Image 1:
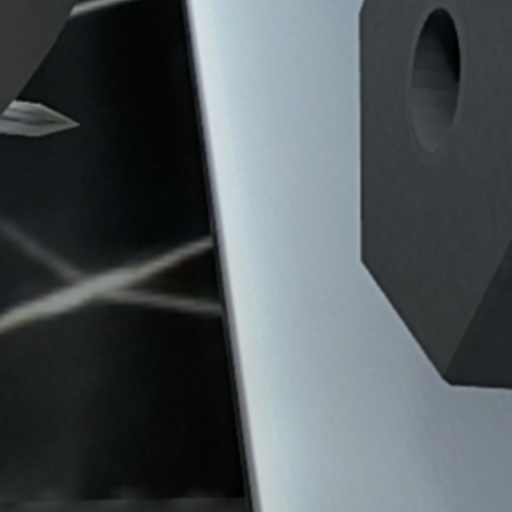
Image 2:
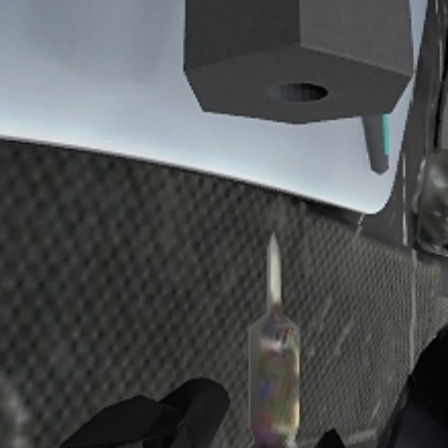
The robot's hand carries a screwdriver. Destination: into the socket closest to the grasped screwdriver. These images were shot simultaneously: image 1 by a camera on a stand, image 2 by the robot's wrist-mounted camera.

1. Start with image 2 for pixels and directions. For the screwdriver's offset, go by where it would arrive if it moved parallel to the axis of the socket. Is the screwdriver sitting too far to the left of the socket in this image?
Yes

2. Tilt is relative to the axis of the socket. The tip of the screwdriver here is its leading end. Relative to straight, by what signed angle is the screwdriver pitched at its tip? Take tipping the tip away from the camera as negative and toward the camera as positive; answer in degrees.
-1.6°

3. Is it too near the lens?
No

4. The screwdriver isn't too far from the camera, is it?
Yes, it is.
